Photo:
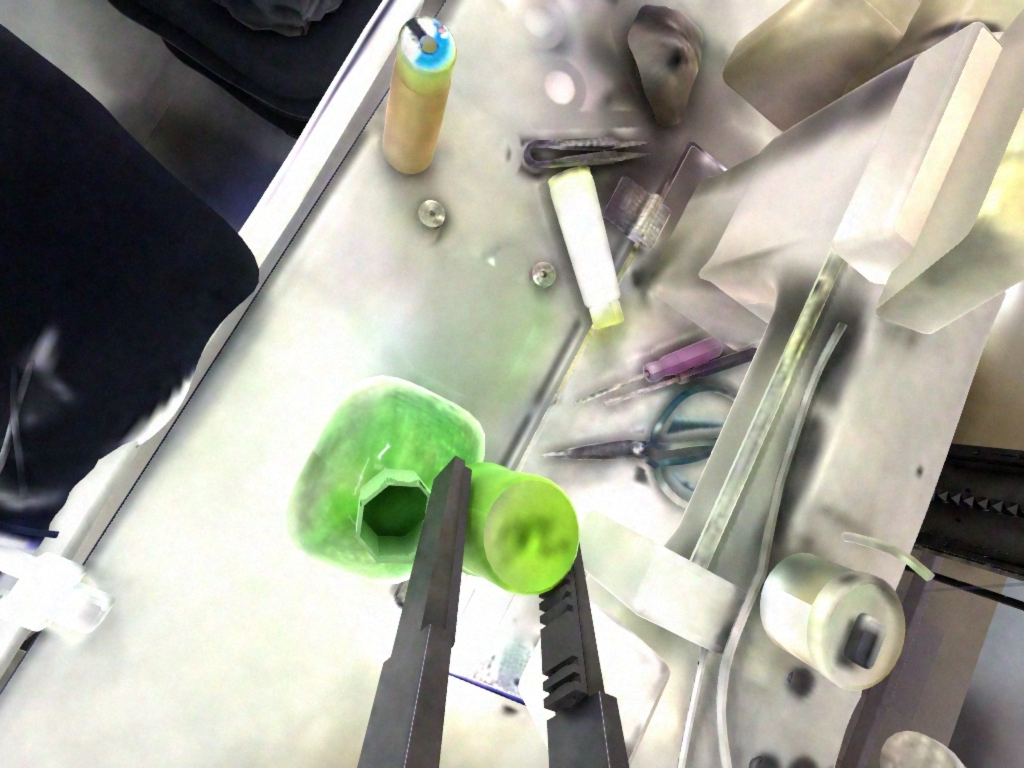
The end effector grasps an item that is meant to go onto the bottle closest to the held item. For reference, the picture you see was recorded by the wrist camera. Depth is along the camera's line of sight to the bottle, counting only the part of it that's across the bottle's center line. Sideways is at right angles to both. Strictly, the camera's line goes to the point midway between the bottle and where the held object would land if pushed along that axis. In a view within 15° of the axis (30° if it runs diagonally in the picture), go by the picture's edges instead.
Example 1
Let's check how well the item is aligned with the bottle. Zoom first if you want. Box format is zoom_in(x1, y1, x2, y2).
zoom_in(290, 360, 690, 760)
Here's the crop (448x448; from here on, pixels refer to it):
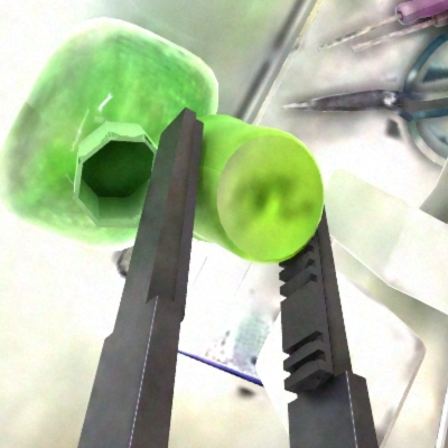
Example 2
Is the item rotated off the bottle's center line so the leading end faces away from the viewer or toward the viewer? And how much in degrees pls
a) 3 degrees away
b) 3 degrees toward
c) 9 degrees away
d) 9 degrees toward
a
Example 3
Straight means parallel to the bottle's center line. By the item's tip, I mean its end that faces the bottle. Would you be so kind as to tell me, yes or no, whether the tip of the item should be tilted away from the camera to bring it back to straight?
No
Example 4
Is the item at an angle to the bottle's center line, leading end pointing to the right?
No
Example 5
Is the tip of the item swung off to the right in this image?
No.
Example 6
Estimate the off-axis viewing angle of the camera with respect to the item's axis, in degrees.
25 degrees
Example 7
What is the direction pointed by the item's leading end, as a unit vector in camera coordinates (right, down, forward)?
[-0.46, 0.16, 0.87]
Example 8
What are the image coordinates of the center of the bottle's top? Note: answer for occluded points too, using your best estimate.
(123, 182)
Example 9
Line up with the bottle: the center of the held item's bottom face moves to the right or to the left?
Left
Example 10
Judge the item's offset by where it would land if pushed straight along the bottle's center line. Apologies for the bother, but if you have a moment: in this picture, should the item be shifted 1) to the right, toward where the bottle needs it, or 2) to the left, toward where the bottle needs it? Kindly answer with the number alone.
2
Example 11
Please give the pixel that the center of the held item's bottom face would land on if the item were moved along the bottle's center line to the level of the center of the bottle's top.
(204, 163)
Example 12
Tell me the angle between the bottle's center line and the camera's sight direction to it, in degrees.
16 degrees
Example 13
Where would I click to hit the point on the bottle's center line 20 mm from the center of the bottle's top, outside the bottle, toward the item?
(128, 201)
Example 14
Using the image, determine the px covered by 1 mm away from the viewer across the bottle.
3.1
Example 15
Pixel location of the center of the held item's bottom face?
(216, 176)
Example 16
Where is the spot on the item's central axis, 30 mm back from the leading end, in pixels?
(264, 185)
